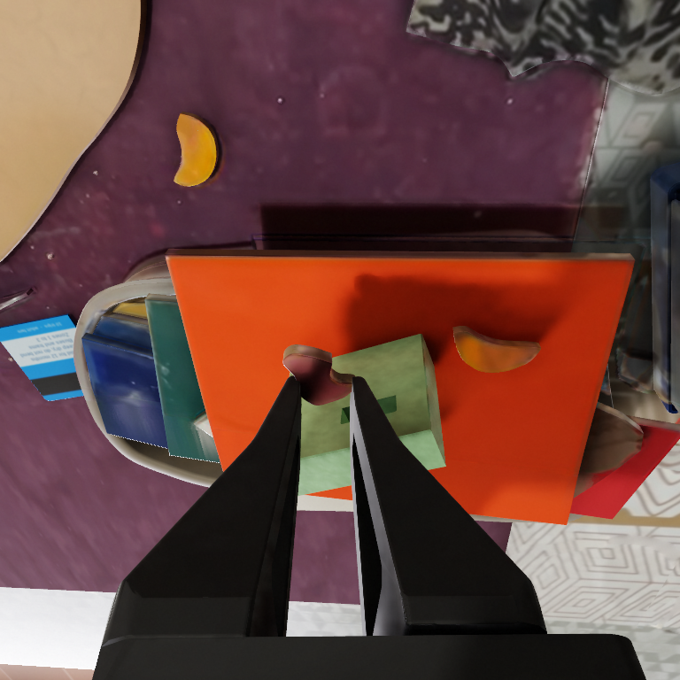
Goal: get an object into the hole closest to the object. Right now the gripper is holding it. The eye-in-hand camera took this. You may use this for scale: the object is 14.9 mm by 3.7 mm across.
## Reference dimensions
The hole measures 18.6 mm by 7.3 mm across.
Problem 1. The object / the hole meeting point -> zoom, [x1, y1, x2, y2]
[220, 300, 530, 610]
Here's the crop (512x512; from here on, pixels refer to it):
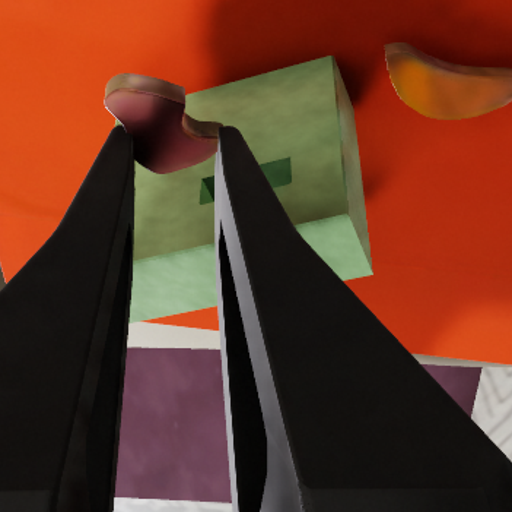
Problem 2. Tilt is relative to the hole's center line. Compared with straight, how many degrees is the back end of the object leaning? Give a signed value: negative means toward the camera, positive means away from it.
-7.1°
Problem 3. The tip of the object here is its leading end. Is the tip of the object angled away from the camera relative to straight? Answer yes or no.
yes
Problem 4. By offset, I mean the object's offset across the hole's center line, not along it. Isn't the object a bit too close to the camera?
Yes
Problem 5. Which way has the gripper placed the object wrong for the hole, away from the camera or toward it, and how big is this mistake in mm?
Toward the camera, 13.5 mm.
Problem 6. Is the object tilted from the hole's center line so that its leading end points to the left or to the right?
Right
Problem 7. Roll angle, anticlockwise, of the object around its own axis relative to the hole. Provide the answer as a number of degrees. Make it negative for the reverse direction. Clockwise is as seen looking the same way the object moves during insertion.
0.8
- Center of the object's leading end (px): (191, 158)
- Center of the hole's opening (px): (245, 181)
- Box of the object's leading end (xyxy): [160, 137, 224, 178]
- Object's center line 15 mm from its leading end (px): (143, 105)
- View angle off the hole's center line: 50.0°
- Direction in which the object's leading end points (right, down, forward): [0.49, 0.61, 0.63]
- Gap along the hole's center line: 20.8 mm
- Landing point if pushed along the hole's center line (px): (235, 241)
